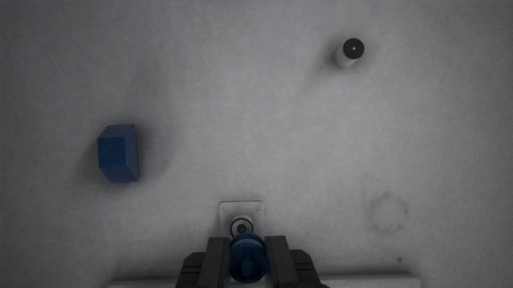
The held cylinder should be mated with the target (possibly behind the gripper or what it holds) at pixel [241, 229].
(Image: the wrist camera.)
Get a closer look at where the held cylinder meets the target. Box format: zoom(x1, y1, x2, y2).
zoom(180, 158, 310, 288)
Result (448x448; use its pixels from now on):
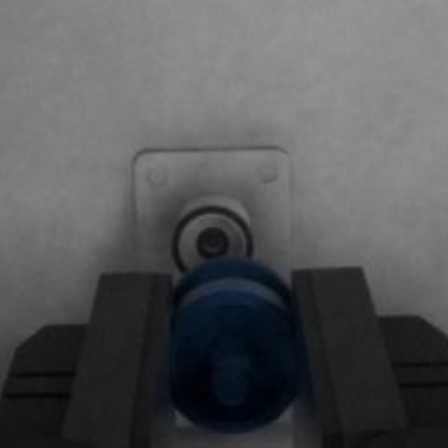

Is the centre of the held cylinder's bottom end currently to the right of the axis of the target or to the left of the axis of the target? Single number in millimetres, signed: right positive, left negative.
2

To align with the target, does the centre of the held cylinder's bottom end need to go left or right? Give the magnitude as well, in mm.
Left, 2 mm

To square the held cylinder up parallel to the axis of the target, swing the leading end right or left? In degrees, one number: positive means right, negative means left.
0.1

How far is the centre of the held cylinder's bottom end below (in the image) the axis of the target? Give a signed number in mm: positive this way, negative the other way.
8

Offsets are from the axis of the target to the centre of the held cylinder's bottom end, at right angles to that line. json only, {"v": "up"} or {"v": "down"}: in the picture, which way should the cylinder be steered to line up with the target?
{"v": "up"}

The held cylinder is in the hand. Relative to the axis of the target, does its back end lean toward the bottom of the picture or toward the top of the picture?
Down

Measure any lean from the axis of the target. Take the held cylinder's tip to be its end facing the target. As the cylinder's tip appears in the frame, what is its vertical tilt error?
Tip tilted up

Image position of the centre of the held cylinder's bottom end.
(230, 324)

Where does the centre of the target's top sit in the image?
(212, 247)

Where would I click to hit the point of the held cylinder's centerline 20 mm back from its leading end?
(231, 378)

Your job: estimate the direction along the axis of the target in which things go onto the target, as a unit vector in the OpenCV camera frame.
[-0.03, 0.06, 1.00]

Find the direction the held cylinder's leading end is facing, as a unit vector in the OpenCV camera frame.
[-0.03, -0.01, 1.00]

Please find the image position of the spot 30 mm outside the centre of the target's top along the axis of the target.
(209, 292)

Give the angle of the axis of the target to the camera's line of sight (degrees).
7.1 degrees

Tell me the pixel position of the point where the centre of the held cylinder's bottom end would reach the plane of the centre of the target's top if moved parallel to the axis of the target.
(230, 322)
